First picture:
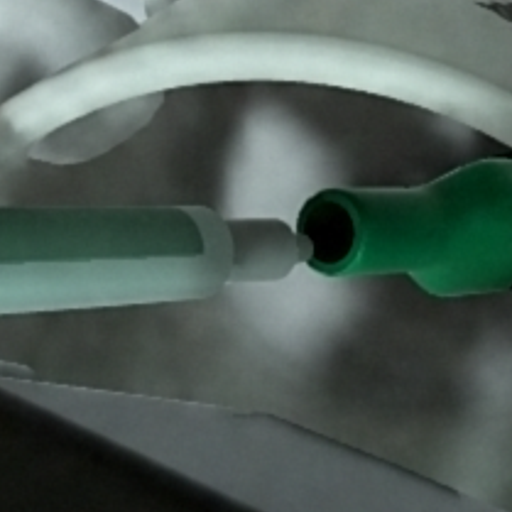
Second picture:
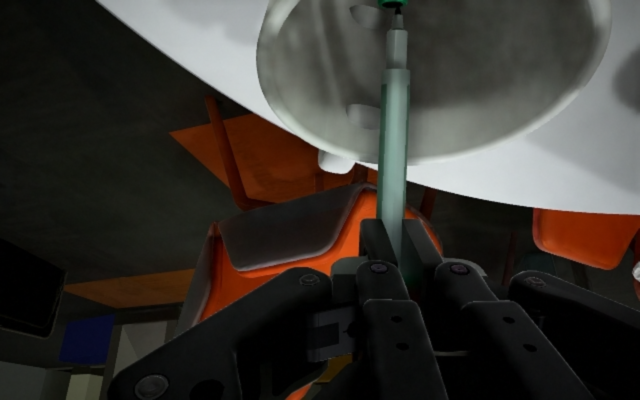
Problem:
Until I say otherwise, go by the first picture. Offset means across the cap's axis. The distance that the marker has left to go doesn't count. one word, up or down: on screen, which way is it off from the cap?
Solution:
down

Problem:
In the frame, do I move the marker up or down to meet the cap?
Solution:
up

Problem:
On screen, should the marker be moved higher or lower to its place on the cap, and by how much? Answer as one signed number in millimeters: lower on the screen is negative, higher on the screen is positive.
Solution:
+1.7 mm

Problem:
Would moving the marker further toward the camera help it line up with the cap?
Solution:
Yes

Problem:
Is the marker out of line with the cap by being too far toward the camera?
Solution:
No

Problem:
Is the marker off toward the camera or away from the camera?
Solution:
away from the camera
